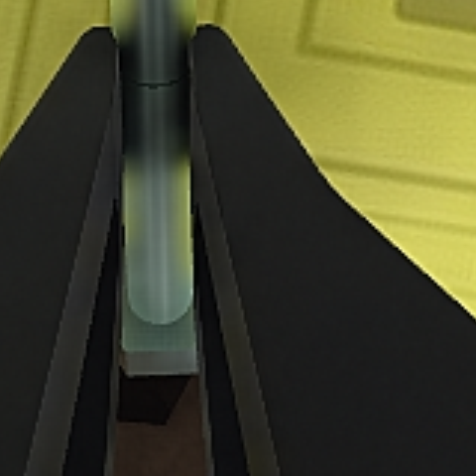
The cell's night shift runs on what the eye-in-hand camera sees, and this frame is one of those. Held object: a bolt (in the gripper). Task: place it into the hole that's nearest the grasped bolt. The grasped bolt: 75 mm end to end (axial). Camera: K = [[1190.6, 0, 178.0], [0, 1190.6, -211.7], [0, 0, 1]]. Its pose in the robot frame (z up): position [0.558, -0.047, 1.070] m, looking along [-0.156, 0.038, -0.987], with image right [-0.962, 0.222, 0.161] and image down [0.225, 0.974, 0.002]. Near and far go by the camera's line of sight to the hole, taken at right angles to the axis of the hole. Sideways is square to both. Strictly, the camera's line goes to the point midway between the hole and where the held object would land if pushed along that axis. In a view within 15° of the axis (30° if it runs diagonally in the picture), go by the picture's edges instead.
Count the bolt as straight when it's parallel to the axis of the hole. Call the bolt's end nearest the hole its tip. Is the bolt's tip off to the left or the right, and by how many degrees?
The right, 14°

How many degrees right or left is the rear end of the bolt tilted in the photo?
14° left.
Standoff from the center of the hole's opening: 4.2 mm
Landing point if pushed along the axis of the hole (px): (151, 343)
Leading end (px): (160, 322)

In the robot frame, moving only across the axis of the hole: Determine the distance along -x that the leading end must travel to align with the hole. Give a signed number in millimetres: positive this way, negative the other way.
-3.0
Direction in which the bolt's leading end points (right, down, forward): [0.01, 0.83, 0.55]

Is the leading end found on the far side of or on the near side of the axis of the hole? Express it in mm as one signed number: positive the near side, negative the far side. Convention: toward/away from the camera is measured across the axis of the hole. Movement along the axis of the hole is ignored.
-2.9
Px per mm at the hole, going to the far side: 8.3

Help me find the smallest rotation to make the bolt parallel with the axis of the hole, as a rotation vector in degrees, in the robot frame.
[-4, -8, -12]

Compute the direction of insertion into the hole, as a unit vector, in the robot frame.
[0.34, 0.75, -0.57]
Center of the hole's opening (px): (127, 357)
